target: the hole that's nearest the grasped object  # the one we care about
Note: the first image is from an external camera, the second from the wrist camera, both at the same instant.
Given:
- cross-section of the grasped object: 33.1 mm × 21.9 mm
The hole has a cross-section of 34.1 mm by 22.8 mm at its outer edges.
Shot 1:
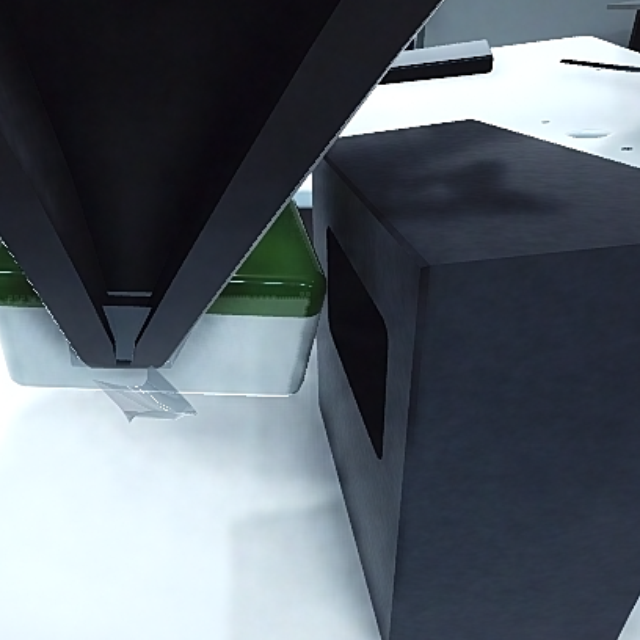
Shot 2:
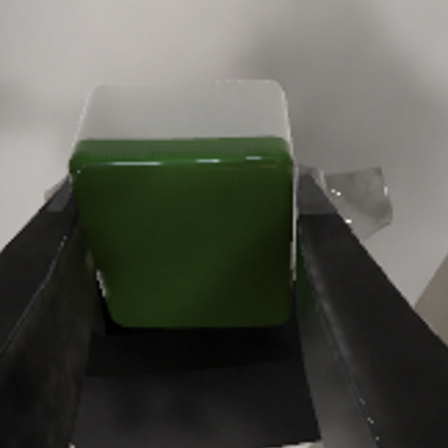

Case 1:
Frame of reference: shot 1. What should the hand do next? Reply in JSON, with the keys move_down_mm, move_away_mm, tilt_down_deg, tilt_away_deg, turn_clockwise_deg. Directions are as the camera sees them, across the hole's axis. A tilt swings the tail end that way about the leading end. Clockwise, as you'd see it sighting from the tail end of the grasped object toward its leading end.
{"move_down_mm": 8.5, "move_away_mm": -1.1, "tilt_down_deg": 8, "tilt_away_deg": 8, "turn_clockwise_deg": -8}
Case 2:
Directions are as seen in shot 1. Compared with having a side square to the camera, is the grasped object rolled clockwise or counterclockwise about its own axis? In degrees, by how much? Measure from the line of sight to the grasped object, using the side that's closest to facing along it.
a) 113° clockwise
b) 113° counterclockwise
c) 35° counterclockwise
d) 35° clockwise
d
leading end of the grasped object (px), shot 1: [297, 279]
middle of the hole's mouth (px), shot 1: [350, 327]
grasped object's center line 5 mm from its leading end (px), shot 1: [266, 278]
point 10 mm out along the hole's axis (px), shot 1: [285, 333]
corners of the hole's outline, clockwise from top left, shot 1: [326, 222], [389, 328], [381, 469], [328, 327]
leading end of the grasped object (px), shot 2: [202, 288]
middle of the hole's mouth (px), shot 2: [174, 294]
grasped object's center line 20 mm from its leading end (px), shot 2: [193, 221]
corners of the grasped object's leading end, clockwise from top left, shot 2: [125, 248], [280, 245], [289, 328], [114, 330]
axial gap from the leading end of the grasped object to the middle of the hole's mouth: 7 mm
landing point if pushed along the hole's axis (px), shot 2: [204, 313]
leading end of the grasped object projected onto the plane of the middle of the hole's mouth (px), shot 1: [341, 274]
